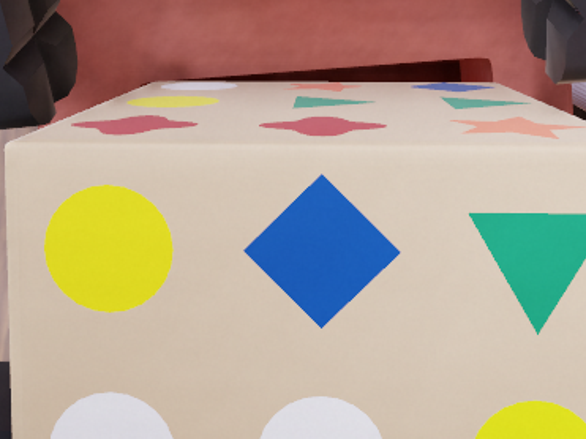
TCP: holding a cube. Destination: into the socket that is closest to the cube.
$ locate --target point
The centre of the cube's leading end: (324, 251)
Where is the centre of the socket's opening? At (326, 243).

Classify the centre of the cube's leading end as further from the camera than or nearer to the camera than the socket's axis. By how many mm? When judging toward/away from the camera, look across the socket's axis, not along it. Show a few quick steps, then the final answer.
Leading end at (324, 251), socket at (326, 243)
Gap along the axis ≈ 1.9 mm
Pushed straight in, it lands at (324, 248)
Its miss has a component of 4.8 px further from the camera
Scale that way ≈ 5.88 px/mm
Offset = 4.8 / 5.88 = 0.8 mm
=> Further, 0.8 mm
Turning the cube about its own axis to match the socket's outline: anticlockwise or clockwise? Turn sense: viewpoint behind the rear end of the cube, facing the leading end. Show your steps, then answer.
Across its leading end, its midline runs from (153, 249) to (497, 253)
Matched to the socket, that would run from (154, 262) to (496, 240)
So it's rolled about 4° clockwise
=> Anticlockwise
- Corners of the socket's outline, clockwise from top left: (137, 82), (491, 56), (512, 401), (169, 420)
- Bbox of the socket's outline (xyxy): [137, 56, 512, 420]
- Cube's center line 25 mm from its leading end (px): (323, 313)
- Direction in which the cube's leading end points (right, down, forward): [0.04, -0.07, 1.00]
